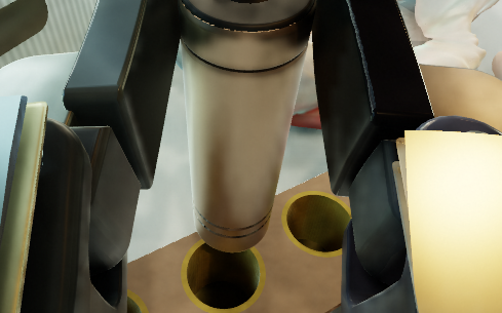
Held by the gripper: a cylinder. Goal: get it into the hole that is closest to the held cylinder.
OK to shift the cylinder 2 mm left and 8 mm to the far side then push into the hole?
No. That move goes the wrong way. Swing the cylinder's back end 6.2° to the far side, pivoting on its leading end. Shift the cylinder 2 mm left and 8 mm to the near side. Then guide it straight in.
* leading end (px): (231,217)
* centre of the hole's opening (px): (223,271)
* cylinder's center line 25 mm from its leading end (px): (234,176)
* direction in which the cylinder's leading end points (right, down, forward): [-0.03, 0.67, 0.74]
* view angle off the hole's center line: 26.7°
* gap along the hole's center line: 22 mm
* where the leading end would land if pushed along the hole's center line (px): (229,250)
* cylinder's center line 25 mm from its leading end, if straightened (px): (234,169)
